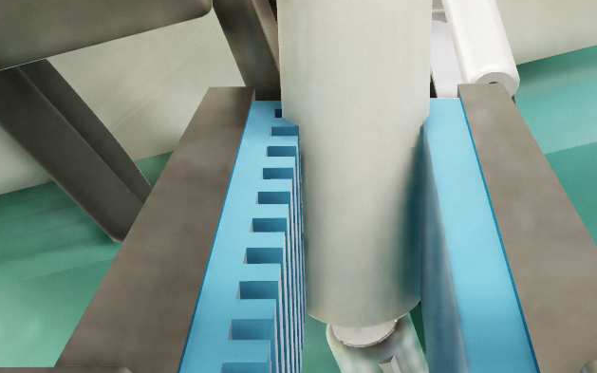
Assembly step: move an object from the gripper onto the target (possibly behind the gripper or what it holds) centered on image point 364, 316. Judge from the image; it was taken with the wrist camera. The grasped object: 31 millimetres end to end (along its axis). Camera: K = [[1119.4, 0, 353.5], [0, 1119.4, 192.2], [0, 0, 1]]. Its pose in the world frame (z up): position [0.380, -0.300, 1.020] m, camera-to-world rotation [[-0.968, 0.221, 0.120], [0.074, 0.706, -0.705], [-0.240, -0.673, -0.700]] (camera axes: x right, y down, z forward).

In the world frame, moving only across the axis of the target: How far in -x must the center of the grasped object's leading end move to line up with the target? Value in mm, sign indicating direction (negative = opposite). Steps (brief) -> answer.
Move right ≈ -0.2 mm, along [-0.98, -0.21, 0.00]
Move away from the camera ≈ 0.3 mm, along [0.21, -0.98, 0.00]
x: -0.2 × -0.98 + 0.3 × 0.21 = 0.3 mm
=> -0.3
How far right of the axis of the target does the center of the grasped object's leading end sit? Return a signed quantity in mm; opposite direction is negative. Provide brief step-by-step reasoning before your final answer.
Leading end at (357, 290), target at (364, 316)
Gap along the axis ≈ 3.9 mm
Pushed straight on, it lands at (368, 318)
Its miss has a component of 2.9 px right
Scale that way ≈ 11.84 px/mm
Offset = 2.9 / 11.84 = 0.2 mm
=> 0.2
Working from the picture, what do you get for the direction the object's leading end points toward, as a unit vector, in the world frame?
[0.24, 0.25, -0.94]
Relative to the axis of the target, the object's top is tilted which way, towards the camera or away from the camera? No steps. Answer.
Away
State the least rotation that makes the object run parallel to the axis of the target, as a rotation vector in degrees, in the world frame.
[-15, 14, 0]
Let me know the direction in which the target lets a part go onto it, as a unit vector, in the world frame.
[0.00, 0.00, -1.00]
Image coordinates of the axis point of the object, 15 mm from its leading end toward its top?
(355, 126)
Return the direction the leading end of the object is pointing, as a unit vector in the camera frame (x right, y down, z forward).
[0.01, 0.86, 0.51]
